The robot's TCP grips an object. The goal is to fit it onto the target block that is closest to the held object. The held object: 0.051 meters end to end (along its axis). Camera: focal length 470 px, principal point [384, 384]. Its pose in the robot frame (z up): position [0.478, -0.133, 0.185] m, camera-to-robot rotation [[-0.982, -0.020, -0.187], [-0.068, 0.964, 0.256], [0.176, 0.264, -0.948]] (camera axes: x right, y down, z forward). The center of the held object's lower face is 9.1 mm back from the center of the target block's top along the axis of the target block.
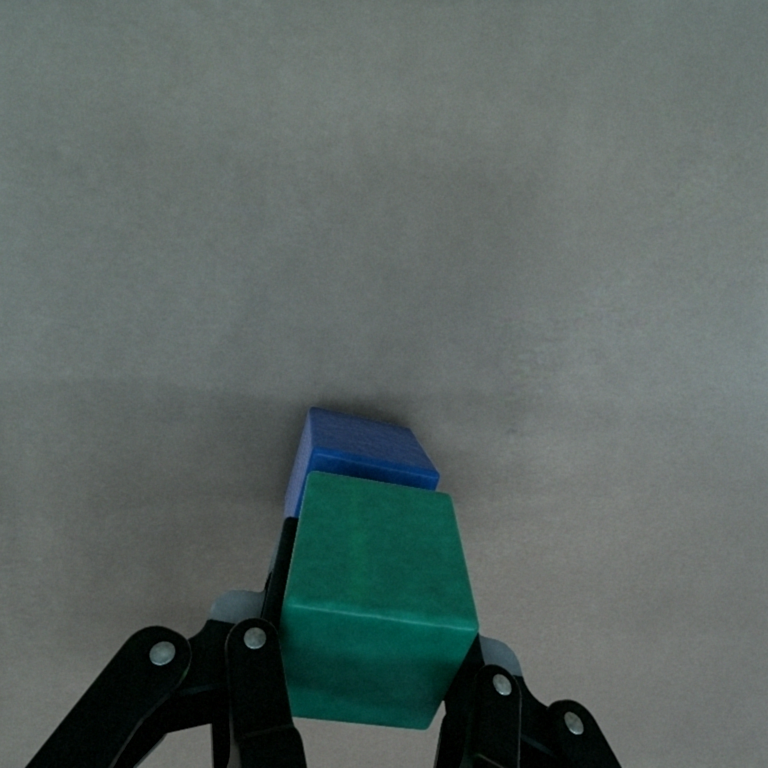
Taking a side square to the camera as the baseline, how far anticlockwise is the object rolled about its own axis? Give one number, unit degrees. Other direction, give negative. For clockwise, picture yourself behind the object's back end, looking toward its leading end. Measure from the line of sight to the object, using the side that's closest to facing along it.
-12
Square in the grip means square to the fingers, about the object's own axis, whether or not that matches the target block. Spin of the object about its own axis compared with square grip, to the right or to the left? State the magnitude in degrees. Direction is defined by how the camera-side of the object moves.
Left, 6°
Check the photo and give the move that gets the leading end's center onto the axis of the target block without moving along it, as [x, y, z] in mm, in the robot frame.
[0.4, 0.5, 0.0]
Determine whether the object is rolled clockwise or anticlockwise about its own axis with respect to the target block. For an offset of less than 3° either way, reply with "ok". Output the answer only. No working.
Anticlockwise
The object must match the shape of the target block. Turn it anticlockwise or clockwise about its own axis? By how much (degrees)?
Clockwise, 5°
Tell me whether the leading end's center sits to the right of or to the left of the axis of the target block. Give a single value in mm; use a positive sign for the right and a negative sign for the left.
1
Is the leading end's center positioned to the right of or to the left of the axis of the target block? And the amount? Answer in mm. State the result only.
Right, 1 mm
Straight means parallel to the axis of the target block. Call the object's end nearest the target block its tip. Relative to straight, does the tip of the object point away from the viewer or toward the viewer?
toward
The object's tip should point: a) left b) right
a
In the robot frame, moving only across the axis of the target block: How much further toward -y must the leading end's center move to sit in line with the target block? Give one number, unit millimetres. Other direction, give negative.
0
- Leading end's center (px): [366, 532]
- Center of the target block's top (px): [362, 520]
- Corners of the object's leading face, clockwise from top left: [309, 467], [452, 491], [415, 587], [289, 569]
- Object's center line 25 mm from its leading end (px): [366, 592]
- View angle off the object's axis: 46°
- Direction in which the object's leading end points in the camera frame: [-0.02, -0.47, 0.88]
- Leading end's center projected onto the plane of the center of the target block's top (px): [363, 518]
